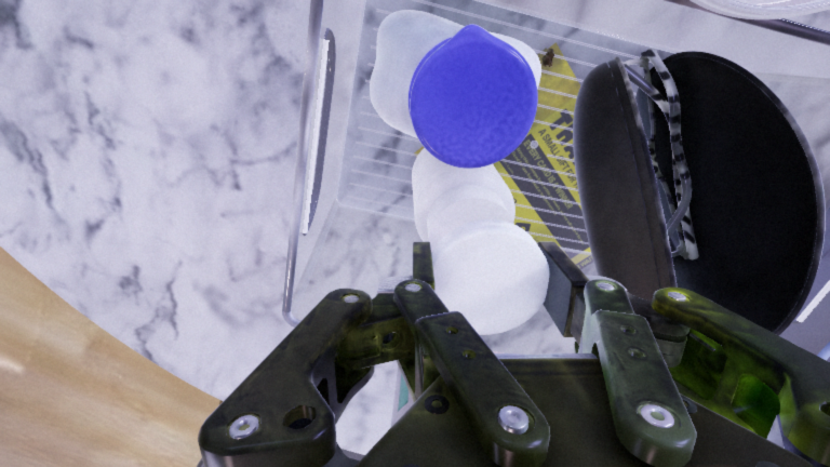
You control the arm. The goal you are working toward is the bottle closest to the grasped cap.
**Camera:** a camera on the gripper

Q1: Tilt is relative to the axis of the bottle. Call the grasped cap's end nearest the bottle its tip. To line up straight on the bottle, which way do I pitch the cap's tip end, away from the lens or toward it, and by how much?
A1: Toward the lens, 2°
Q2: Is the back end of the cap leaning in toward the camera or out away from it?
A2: toward
